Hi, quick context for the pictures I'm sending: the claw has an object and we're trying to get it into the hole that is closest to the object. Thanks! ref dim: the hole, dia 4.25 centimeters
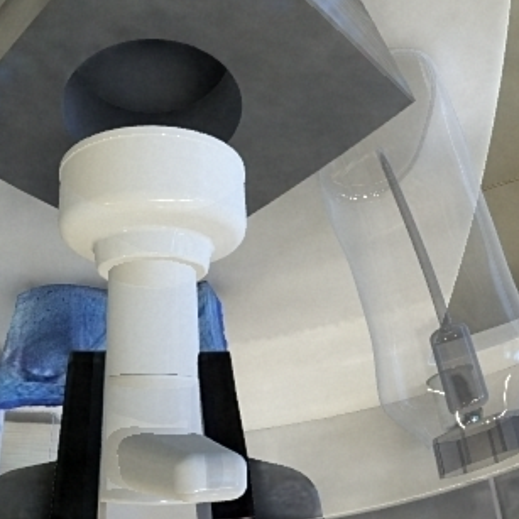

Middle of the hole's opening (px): (151, 113)
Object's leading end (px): (152, 175)
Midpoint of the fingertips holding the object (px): (147, 376)
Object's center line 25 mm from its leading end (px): (151, 280)
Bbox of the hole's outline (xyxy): [62, 38, 242, 173]
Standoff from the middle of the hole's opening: 13 mm
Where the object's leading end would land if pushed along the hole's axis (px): (152, 136)
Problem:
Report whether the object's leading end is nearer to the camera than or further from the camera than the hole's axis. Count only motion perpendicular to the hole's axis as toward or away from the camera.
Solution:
Further
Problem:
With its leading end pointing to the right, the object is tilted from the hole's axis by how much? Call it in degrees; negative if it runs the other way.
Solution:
1
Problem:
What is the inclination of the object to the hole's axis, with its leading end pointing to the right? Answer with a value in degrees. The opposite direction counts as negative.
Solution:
1
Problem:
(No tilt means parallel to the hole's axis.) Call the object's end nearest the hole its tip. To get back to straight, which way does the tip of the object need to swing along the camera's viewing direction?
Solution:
Away from the camera
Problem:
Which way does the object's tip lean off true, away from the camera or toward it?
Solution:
Toward
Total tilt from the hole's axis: 12 degrees
